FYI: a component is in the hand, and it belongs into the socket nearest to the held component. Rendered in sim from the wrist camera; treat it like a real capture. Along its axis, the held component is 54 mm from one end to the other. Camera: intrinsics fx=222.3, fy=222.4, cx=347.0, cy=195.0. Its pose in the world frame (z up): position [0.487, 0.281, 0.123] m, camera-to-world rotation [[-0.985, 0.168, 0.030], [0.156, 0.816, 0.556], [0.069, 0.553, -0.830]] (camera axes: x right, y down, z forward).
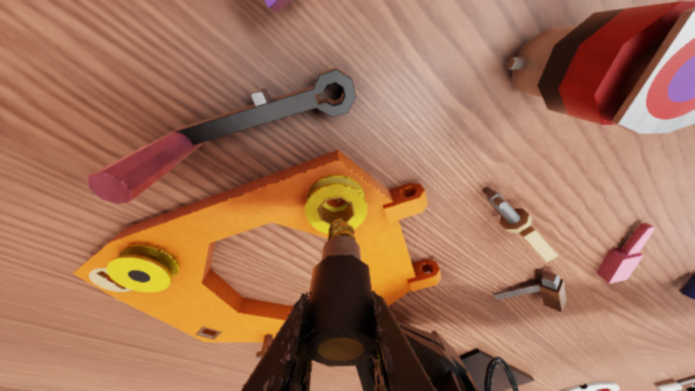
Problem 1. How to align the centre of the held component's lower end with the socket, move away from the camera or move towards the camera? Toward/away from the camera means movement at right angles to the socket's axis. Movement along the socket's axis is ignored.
away

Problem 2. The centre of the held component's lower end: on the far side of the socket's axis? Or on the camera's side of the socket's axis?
camera's side

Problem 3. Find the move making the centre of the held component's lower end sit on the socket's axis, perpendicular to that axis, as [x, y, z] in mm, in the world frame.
[2.5, 1.9, 0.0]

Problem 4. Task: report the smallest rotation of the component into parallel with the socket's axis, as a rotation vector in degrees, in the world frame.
[-3, -2, 0]

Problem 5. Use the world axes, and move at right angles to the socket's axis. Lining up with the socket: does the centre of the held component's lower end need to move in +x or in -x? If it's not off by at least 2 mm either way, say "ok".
+x

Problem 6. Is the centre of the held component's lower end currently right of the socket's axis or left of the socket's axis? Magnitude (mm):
right, 2.2 mm

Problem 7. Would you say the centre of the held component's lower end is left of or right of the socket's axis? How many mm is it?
right, 2.2 mm

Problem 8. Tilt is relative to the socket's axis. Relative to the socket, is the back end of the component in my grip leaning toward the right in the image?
No

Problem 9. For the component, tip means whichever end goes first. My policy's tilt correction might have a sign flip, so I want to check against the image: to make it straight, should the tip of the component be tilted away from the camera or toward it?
The tip should be tilted toward the camera.

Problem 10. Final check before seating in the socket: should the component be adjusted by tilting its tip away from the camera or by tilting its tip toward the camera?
It should be adjusted by tilting its tip 2° toward the camera.

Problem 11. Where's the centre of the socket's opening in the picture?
(336, 212)

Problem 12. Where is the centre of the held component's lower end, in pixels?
(341, 226)

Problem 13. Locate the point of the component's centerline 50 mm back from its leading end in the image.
(341, 336)

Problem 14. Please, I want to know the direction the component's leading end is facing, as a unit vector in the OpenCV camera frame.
[-0.02, -0.52, 0.85]

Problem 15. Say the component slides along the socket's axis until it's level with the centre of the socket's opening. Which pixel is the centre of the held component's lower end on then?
(340, 208)
